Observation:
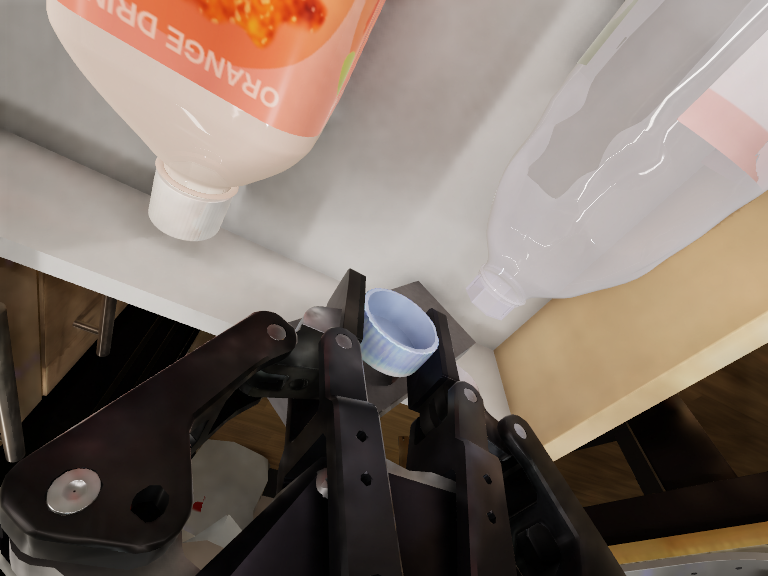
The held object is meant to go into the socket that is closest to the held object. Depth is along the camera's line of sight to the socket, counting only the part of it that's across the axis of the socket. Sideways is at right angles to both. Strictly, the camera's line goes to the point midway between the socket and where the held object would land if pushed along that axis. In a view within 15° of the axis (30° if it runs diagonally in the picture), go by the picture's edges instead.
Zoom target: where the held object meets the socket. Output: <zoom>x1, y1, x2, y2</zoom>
<zoom>250, 250, 490, 490</zoom>
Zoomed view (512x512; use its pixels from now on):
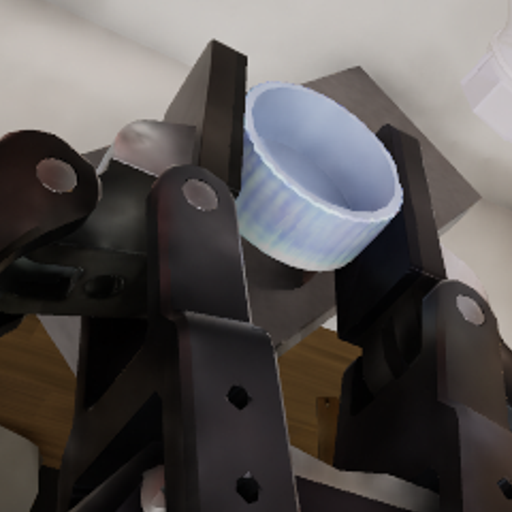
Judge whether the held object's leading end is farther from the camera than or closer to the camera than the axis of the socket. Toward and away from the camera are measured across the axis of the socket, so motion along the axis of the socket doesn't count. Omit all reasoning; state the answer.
closer
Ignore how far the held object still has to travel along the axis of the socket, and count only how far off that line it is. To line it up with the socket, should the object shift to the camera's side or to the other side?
the other side
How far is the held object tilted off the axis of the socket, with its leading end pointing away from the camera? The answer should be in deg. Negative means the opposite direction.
-6
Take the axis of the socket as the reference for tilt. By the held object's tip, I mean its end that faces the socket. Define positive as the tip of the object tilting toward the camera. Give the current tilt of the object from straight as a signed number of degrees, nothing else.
6
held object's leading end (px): (282, 199)
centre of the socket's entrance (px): (256, 221)
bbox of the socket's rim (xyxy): [185, 160, 323, 290]
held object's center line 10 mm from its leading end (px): (311, 162)
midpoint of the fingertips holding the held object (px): (294, 121)
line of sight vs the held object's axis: 55°
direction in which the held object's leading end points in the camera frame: [-0.51, 0.72, 0.47]
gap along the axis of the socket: 26.4 mm
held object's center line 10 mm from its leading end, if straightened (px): (310, 165)
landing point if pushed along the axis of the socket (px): (217, 278)
